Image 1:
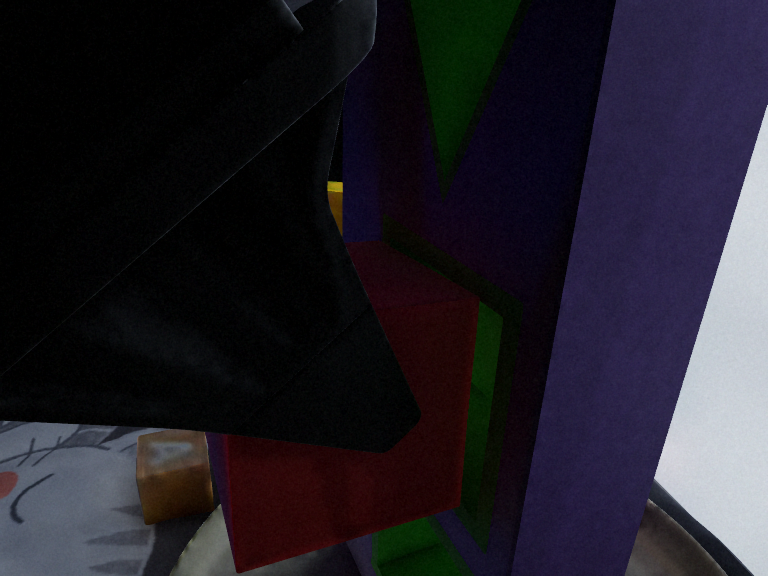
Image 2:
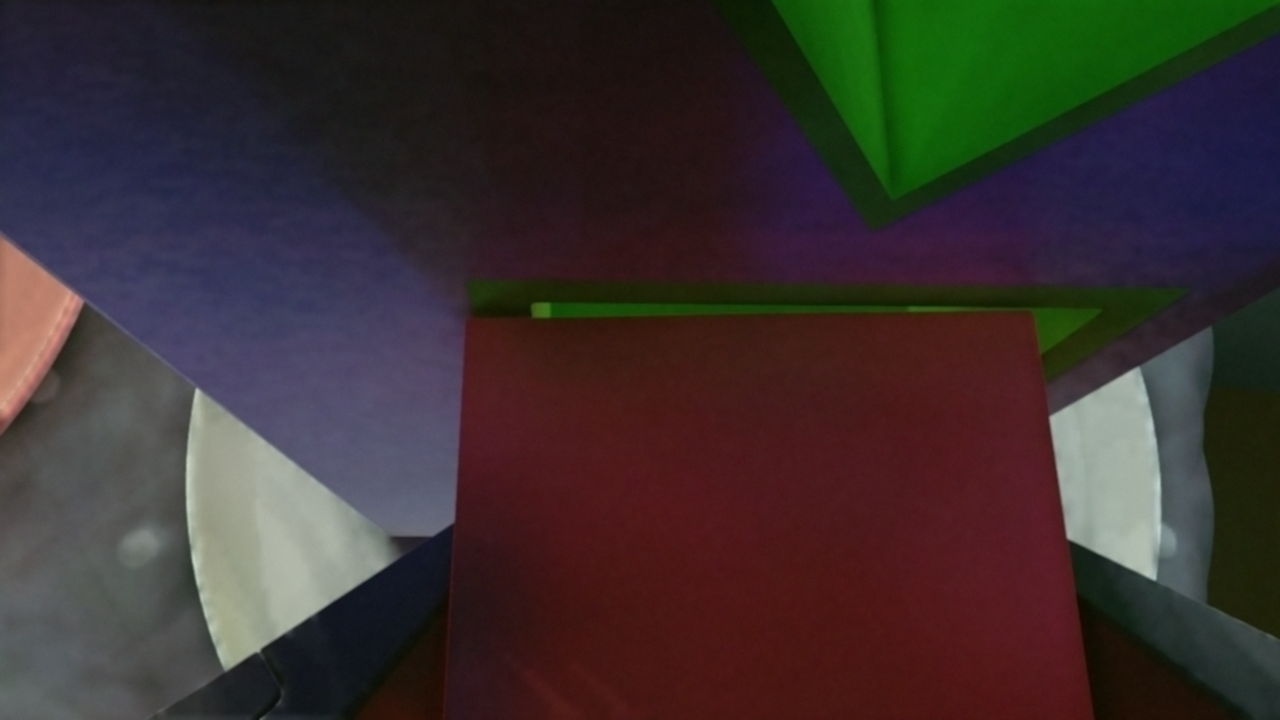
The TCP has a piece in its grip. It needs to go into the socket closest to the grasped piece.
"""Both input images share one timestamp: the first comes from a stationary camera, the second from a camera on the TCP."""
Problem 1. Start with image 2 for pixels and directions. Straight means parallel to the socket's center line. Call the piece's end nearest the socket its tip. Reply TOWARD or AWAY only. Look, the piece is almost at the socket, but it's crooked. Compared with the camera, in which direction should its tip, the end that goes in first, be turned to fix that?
TOWARD
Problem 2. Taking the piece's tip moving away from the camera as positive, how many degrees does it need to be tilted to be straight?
-2°
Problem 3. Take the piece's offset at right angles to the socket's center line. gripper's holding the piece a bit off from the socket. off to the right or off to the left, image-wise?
to the left
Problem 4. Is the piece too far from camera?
No
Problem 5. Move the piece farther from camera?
Yes
